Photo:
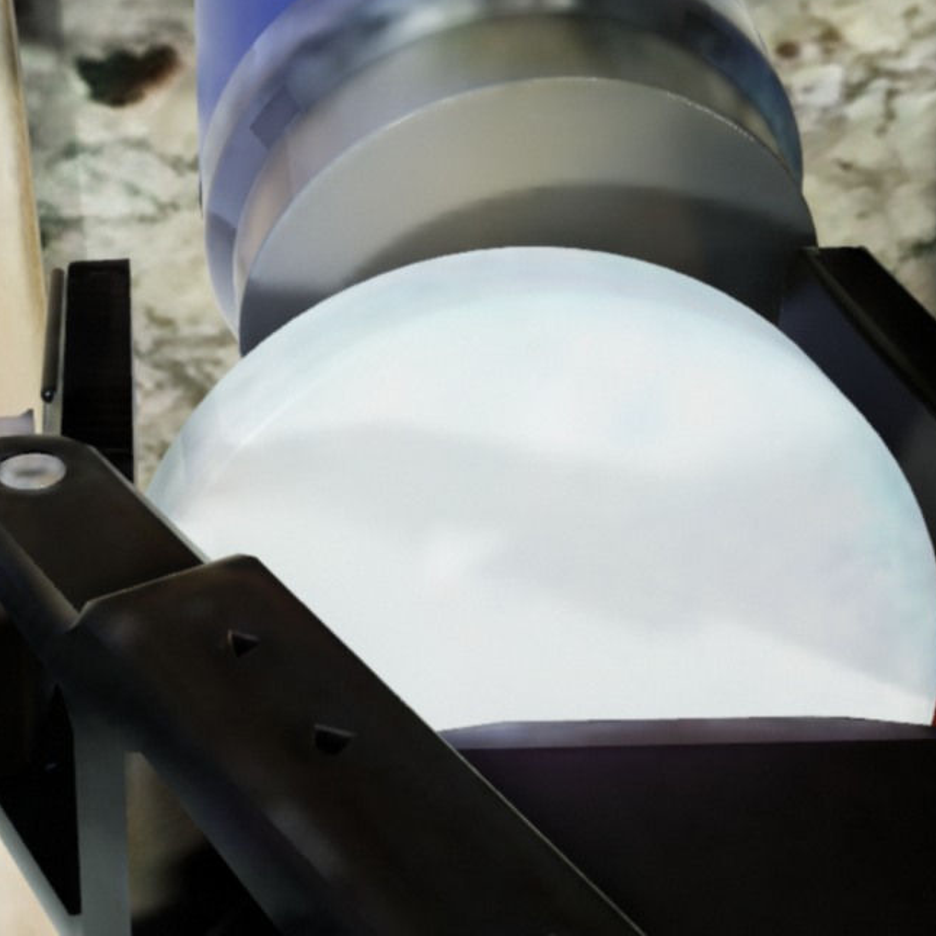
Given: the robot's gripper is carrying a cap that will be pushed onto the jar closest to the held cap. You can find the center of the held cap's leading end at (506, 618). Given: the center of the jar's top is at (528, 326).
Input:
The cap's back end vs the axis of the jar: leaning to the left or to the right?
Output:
right

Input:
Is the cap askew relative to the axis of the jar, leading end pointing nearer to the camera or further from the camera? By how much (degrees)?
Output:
20 deg further

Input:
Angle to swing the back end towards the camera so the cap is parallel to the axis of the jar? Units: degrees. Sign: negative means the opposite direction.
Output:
-20
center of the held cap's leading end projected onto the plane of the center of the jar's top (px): (446, 342)
